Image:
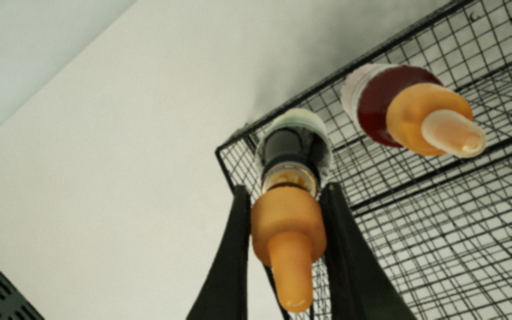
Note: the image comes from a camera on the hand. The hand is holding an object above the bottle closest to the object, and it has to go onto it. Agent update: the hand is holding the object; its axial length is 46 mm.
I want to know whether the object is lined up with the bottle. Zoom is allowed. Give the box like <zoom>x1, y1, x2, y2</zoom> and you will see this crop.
<zoom>210, 130, 400, 320</zoom>
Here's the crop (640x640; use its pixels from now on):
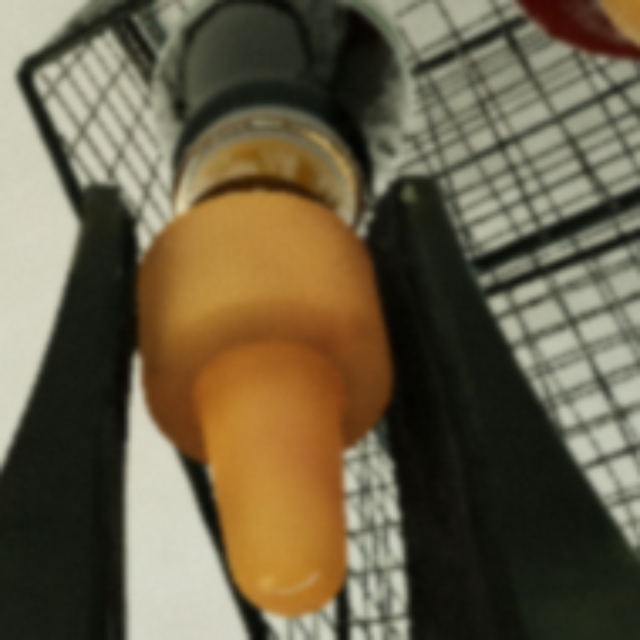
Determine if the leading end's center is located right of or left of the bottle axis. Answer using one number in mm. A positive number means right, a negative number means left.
-0.4
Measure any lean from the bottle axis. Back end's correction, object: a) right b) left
b
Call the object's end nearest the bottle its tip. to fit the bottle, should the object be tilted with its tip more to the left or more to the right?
right
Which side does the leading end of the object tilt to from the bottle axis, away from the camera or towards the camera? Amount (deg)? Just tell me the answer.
towards, 10°
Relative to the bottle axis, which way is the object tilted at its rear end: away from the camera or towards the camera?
away
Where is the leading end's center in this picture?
x=254, y=286
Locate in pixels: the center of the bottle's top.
x=260, y=255
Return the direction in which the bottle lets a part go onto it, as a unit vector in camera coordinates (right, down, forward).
[0.17, -0.32, 0.93]
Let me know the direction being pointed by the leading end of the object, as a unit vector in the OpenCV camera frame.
[0.01, -0.49, 0.87]
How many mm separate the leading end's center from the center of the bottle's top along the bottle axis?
9.6 mm
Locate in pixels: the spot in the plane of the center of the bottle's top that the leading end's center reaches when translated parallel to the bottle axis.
x=258, y=253
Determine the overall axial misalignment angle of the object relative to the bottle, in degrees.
14°
